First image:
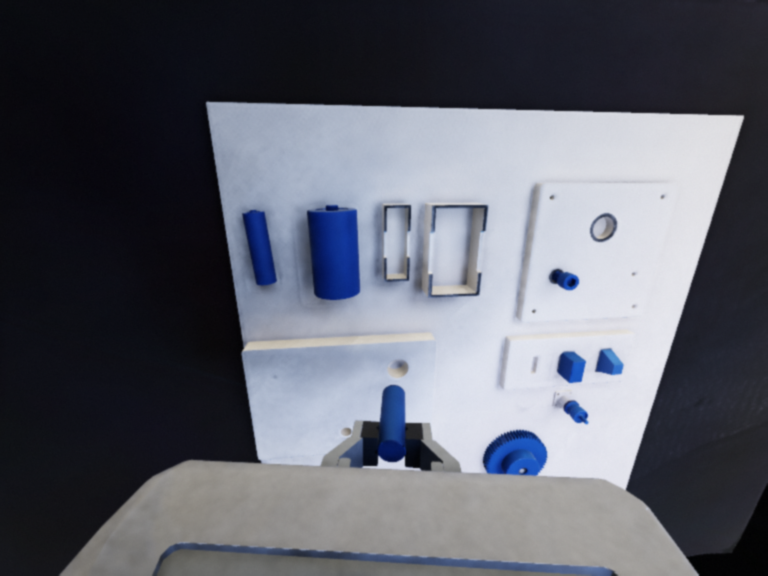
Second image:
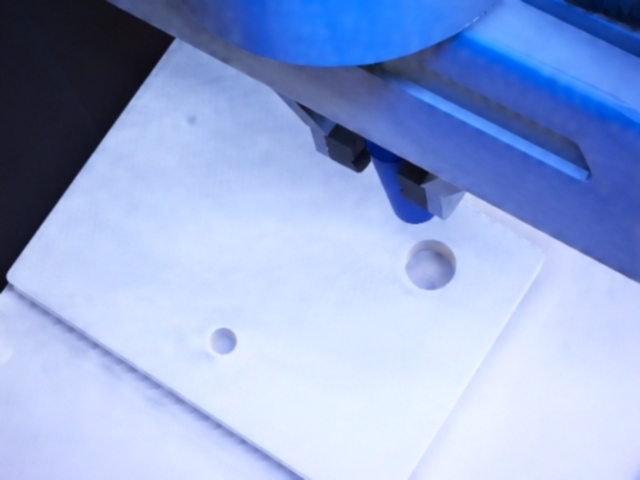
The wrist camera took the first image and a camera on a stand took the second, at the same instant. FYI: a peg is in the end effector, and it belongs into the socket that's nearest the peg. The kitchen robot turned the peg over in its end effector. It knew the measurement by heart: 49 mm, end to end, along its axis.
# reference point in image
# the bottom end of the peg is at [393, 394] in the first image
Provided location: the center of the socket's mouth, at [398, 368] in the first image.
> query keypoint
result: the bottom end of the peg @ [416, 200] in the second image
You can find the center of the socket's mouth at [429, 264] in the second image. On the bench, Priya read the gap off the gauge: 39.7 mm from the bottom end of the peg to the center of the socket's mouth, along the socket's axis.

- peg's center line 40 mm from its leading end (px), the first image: [392, 438]
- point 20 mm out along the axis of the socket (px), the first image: [402, 383]
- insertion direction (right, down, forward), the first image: [-0.12, -0.32, 0.94]
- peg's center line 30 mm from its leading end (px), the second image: [402, 163]
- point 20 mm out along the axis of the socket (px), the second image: [430, 249]
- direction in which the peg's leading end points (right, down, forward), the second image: [0.20, 0.34, 0.92]
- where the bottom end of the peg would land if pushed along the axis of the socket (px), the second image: [415, 235]
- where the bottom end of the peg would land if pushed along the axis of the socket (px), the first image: [386, 363]

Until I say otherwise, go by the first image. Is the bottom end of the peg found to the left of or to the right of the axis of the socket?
left

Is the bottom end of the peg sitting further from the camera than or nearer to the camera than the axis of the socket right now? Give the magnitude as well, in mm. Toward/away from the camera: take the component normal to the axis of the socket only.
nearer, 8 mm

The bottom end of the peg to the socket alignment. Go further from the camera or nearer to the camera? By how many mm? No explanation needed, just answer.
further, 8 mm

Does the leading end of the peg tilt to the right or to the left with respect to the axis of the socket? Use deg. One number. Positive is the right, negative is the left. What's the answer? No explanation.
10

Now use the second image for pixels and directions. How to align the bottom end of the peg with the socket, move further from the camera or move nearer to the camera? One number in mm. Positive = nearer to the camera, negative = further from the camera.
10

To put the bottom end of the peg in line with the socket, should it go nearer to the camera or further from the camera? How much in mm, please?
nearer, 10 mm
